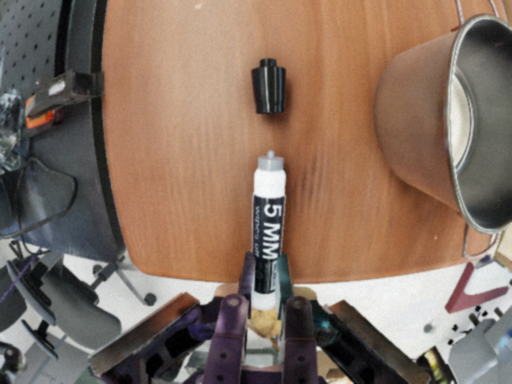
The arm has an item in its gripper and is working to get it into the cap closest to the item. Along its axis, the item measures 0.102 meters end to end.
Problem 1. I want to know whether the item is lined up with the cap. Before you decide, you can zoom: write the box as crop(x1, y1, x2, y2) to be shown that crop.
crop(170, 70, 350, 250)
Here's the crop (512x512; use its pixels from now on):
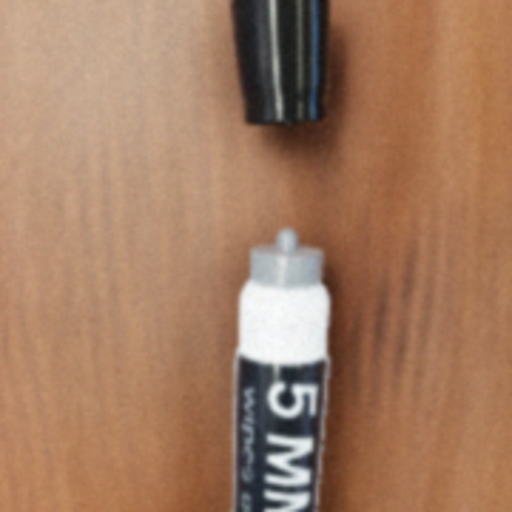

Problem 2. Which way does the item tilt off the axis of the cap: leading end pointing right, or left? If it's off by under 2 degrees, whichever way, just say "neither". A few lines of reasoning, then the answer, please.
Leading end at (287, 228)
50 mm back along its center line: (276, 476)
If it were straight, that would be at (294, 475)
The difference has a component of 17.4 px left
At about 4.9 px/mm, that's 17.4 / 4.9 = 3.6 mm
Its rear end leans asin(3.6 / 50) = 4° that way, so its leading end points right
Answer: Right

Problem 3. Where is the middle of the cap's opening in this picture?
(285, 123)

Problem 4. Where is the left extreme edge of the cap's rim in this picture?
(247, 124)

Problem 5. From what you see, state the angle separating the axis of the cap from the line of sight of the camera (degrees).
88

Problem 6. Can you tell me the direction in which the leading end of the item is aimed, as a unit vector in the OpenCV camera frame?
[0.03, -0.95, -0.30]

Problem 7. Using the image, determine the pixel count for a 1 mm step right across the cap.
5.5

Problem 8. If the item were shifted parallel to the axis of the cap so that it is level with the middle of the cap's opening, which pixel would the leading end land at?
(283, 122)
